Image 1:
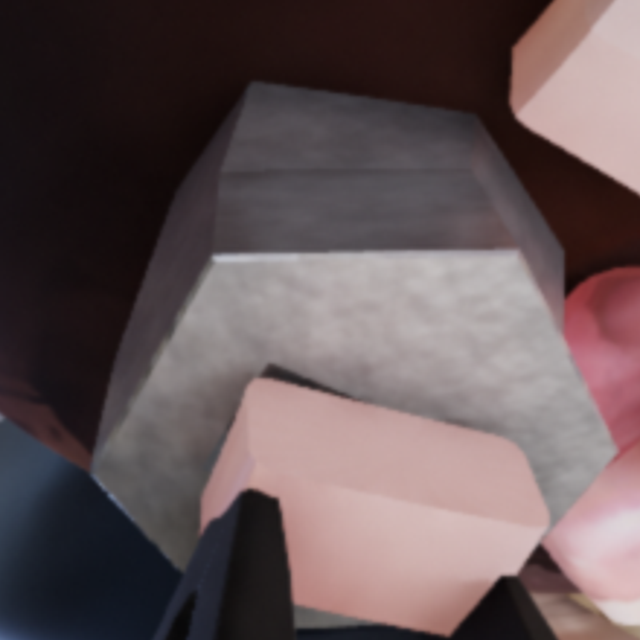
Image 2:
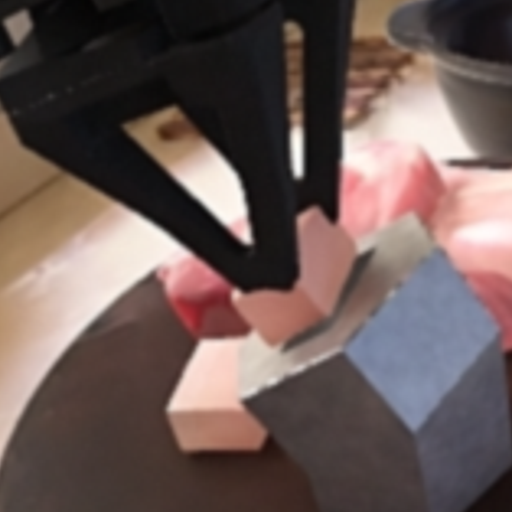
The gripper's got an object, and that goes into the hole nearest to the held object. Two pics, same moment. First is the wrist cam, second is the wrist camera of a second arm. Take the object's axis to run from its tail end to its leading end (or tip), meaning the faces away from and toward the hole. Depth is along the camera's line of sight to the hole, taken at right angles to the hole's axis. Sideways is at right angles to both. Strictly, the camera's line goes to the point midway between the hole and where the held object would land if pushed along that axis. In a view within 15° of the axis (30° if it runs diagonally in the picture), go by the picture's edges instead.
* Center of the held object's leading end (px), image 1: x=361, y=464
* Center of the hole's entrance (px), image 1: x=361, y=469
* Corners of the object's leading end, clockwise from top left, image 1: x=255, y=365, x=516, y=440, x=451, y=546, x=205, y=486
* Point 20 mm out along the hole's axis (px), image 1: x=378, y=568
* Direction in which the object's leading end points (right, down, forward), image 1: [-0.11, -0.46, 0.88]
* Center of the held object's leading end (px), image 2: x=316, y=298
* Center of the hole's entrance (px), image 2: x=328, y=298
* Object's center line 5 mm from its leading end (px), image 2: x=305, y=285
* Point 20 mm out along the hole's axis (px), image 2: x=283, y=245
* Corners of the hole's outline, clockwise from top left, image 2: x=323, y=273, x=378, y=244, x=333, y=327, x=275, y=356
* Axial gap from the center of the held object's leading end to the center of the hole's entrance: 2.1 mm
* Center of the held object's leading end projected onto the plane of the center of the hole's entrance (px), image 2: x=321, y=304
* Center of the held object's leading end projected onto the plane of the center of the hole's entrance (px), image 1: x=360, y=455

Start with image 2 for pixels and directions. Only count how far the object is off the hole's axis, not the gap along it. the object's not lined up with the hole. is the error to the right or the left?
to the left

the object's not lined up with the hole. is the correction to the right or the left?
to the right

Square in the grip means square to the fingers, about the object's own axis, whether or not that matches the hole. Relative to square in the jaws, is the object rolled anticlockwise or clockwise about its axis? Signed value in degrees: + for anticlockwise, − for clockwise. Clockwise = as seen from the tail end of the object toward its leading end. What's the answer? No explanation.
6.5

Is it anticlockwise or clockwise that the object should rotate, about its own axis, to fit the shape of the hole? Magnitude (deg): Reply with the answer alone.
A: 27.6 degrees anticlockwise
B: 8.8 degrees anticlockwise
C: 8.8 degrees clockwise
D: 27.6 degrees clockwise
C

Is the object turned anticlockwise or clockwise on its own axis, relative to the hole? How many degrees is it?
8.8 degrees anticlockwise

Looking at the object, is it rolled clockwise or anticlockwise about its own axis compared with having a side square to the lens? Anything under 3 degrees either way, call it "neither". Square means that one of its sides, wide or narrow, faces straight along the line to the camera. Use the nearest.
Clockwise
